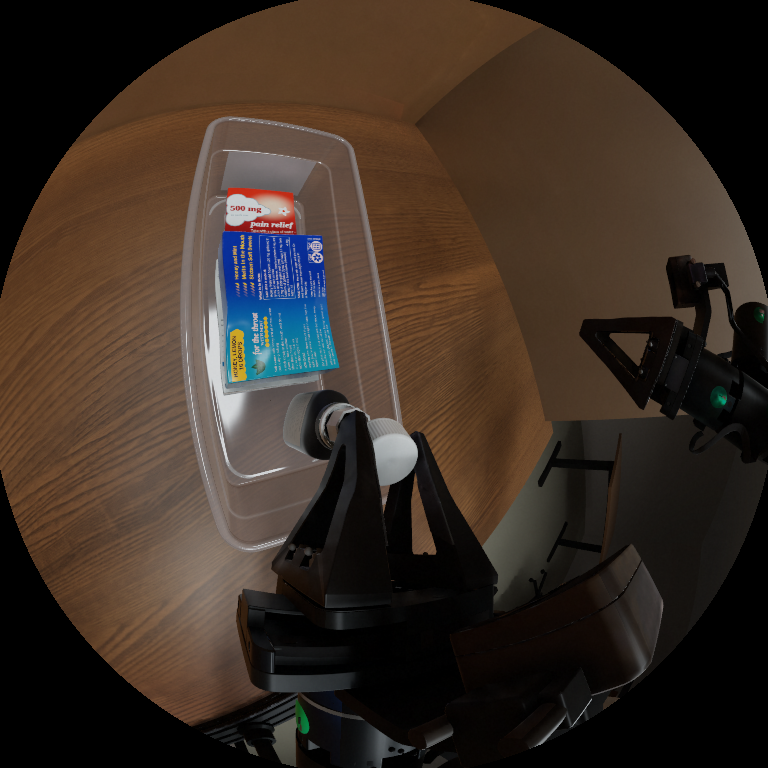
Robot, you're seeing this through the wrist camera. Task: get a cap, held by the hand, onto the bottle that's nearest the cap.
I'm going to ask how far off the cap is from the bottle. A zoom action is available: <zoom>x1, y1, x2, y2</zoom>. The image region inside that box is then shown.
<zoom>300, 380, 420, 500</zoom>
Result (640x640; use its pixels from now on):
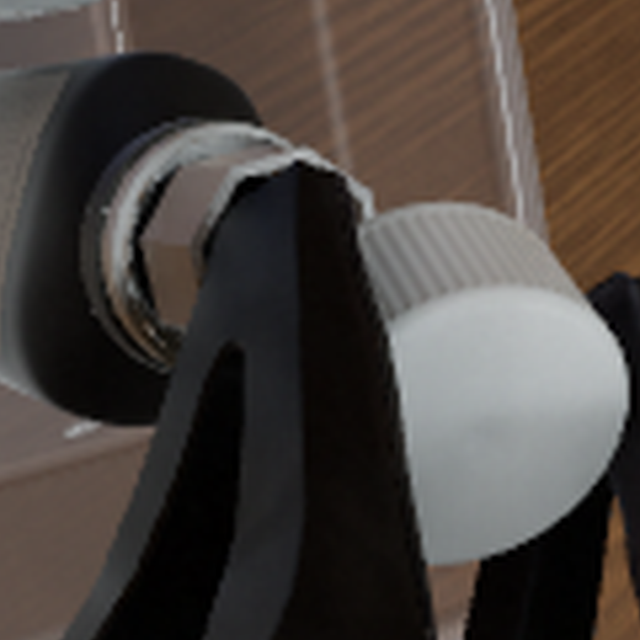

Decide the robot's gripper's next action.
Swing the cap's rear end 26° up in the image and 10° farther from the camera, pivoting on its leading end. Shift the cap 6.1 mm up in the image and 1.7 mm closer to the camera. Then slide it straight on.
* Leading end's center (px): (419, 343)
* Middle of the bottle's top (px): (291, 261)
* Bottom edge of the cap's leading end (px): (370, 471)
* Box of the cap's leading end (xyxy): [263, 201, 567, 472]
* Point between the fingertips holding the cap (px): (460, 264)
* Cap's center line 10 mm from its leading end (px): (454, 401)
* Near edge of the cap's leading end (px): (274, 309)
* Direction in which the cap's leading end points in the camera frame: [-0.32, -0.32, 0.89]
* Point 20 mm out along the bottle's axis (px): (394, 274)
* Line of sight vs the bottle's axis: 29°
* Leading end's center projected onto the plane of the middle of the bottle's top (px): (296, 319)
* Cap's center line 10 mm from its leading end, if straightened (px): (483, 355)
